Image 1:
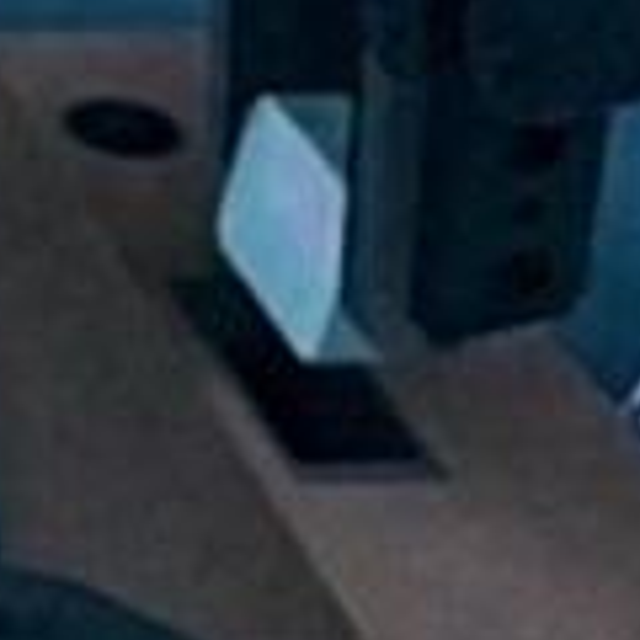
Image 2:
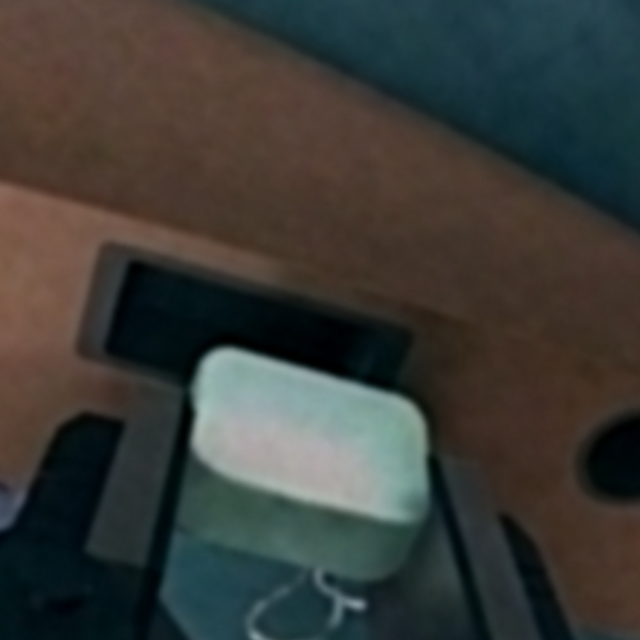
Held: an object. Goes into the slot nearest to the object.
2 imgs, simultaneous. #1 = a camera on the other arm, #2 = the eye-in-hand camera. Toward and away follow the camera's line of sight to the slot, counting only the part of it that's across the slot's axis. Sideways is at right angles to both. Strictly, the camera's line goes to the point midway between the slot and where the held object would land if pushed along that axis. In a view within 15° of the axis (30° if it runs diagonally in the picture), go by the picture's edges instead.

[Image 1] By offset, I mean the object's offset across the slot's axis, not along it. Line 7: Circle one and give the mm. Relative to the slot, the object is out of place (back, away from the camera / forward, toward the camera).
Back, away from the camera, 10 mm

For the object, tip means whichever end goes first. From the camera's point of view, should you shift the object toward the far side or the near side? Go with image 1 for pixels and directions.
The near side

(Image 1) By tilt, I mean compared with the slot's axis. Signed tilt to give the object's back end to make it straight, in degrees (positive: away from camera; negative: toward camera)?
+2°

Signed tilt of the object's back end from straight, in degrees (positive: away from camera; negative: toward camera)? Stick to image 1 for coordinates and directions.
-2°

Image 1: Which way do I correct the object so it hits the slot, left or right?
right

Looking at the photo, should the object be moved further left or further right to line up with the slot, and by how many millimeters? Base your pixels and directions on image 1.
Further right, 2 mm

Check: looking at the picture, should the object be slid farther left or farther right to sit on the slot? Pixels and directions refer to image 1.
Farther right
